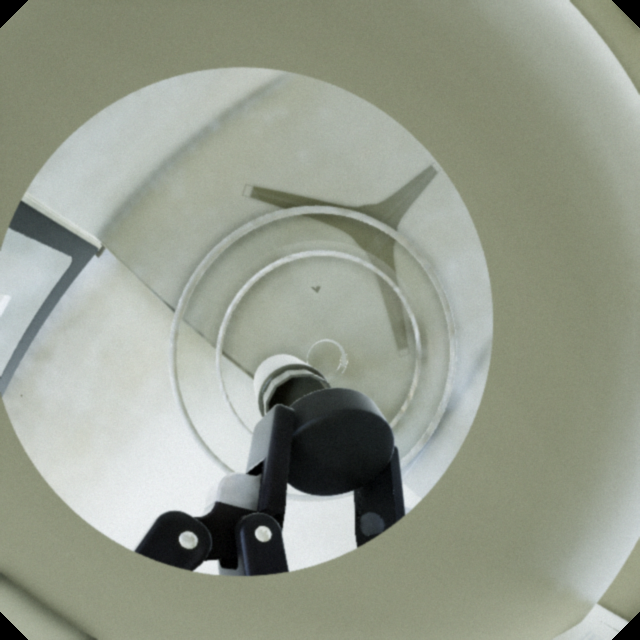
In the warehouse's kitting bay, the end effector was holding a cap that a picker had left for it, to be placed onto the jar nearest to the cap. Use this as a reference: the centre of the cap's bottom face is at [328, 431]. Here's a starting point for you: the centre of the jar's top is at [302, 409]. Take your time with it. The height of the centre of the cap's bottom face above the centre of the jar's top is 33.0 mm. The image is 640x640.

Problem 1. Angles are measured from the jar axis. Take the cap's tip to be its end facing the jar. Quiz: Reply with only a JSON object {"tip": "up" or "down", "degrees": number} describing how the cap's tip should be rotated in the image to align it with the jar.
{"tip": "down", "degrees": 18}

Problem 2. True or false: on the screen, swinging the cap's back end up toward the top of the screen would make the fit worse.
False

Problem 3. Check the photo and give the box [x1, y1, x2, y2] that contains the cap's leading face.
[274, 385, 379, 468]

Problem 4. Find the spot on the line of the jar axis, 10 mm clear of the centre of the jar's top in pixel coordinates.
[306, 415]

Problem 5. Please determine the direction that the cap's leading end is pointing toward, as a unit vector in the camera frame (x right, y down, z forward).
[-0.20, -0.30, 0.93]

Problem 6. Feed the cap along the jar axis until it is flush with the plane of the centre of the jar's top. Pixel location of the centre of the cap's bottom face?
[309, 409]
